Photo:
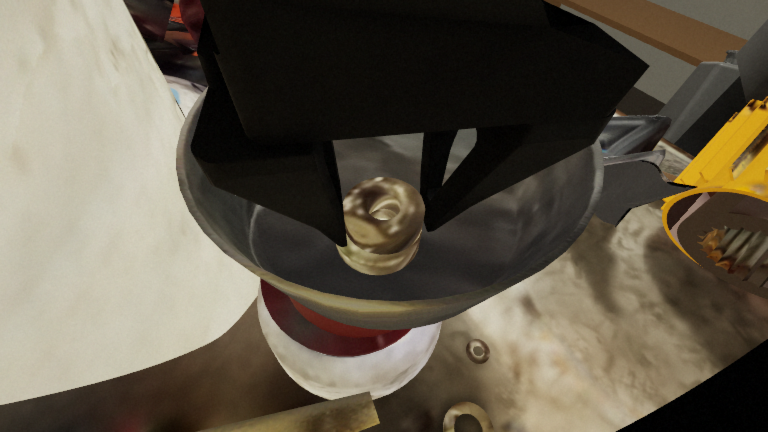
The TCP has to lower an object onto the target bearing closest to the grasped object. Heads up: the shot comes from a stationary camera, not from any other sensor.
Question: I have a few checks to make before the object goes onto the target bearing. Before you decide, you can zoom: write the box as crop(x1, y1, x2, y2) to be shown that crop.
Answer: crop(300, 150, 480, 330)
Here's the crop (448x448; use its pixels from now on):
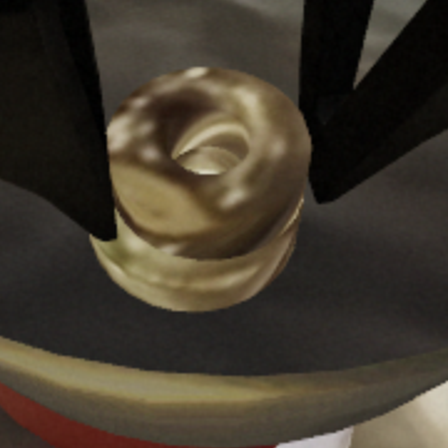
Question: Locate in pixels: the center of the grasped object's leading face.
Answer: (207, 177)
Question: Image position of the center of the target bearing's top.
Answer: (193, 186)
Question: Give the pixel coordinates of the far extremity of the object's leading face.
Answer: (208, 105)
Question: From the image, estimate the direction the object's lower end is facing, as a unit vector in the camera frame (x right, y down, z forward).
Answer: [-0.02, 0.62, 0.78]
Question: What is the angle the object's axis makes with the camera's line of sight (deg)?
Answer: 37°
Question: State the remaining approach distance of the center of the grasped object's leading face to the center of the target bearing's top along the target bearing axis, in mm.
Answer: 6 mm
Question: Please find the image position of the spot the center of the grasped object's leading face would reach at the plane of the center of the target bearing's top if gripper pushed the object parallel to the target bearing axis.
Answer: (207, 195)
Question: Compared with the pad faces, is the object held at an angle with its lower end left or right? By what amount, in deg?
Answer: 0°
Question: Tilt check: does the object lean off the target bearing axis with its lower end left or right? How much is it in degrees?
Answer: 0°
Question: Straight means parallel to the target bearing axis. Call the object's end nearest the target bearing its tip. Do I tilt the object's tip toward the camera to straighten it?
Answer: No.
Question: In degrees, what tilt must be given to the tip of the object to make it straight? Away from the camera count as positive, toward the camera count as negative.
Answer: +2°
